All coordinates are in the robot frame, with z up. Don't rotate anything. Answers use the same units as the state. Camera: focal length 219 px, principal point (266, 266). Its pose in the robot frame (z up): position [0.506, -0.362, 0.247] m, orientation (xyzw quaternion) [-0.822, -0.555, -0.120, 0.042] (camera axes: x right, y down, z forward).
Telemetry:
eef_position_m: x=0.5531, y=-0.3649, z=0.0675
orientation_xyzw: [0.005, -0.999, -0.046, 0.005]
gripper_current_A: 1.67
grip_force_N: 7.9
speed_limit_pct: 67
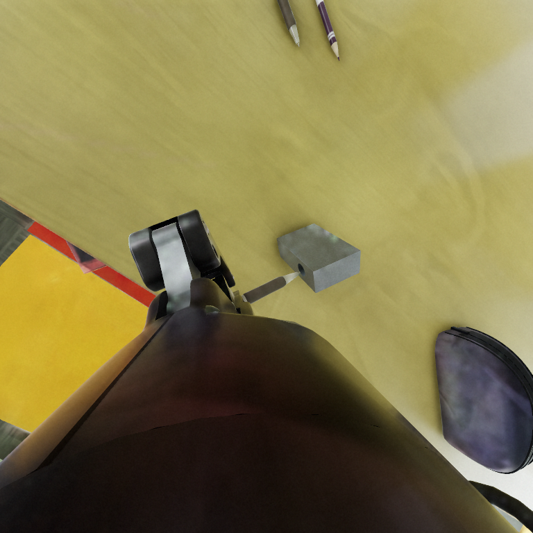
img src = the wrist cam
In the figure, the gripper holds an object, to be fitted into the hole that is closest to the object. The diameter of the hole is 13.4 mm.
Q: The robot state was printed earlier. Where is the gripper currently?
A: x=0.5531, y=-0.3649, z=0.0675

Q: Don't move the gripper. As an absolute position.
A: x=0.5531, y=-0.3649, z=0.0675
